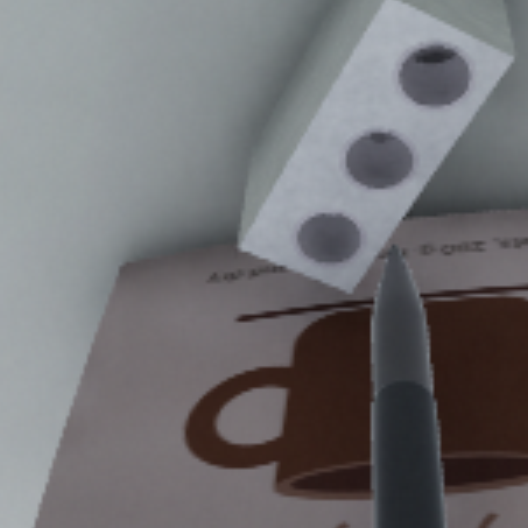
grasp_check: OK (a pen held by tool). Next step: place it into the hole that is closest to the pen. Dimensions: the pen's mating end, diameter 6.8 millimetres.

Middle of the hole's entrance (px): x=379, y=161
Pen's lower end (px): x=394, y=245
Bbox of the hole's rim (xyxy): [345, 132, 413, 188]
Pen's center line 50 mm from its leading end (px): x=404, y=446
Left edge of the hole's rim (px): x=345, y=161
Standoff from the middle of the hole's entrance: 22 mm
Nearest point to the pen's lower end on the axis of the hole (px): x=379, y=231

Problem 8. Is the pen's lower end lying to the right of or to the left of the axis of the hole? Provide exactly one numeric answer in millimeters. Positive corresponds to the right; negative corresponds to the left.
2

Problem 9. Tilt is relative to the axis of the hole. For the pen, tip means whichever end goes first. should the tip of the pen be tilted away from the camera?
no

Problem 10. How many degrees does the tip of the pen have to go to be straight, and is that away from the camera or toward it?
5°, toward the camera

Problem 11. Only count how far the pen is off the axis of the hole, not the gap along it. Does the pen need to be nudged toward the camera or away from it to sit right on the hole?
Toward it

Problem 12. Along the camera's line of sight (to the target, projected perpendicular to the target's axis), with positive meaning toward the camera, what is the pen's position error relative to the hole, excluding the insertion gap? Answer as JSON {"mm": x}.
{"mm": -3}

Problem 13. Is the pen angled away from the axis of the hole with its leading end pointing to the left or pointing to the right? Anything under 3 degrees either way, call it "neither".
neither
